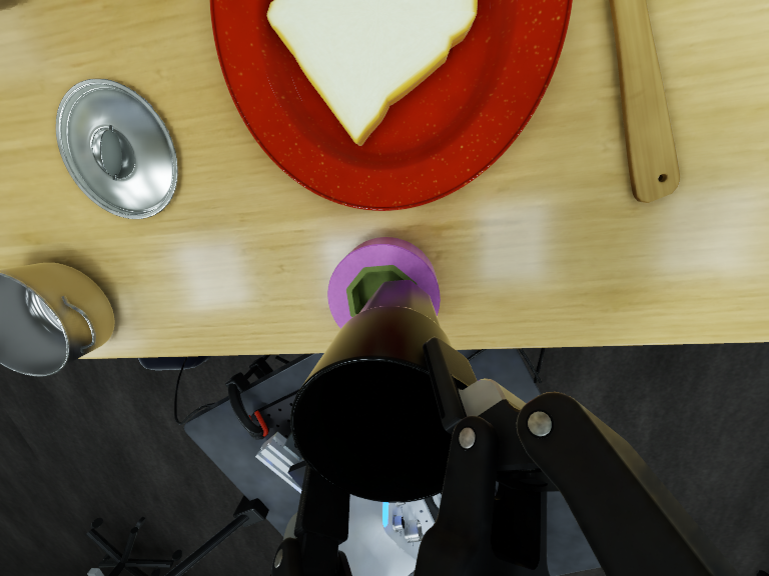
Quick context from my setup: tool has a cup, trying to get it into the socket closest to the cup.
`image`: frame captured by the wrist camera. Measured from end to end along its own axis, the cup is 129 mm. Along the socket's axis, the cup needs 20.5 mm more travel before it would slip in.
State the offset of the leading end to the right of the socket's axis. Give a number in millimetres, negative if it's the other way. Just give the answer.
+16
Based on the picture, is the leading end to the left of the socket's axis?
No
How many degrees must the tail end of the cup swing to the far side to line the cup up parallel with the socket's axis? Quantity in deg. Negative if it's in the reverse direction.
0
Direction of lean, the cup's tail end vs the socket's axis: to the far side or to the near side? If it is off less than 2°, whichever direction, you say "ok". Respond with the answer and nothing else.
ok
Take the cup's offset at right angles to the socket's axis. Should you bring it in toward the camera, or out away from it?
Out away from it
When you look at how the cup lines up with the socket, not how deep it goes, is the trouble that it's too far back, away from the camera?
No
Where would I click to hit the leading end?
[400, 308]
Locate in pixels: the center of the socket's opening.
[382, 300]
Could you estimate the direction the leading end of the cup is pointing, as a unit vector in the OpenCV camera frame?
[0.11, -0.33, 0.94]
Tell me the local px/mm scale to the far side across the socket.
1.0
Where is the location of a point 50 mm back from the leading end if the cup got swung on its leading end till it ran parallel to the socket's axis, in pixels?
[396, 338]
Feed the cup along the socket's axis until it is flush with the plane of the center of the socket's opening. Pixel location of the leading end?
[401, 299]
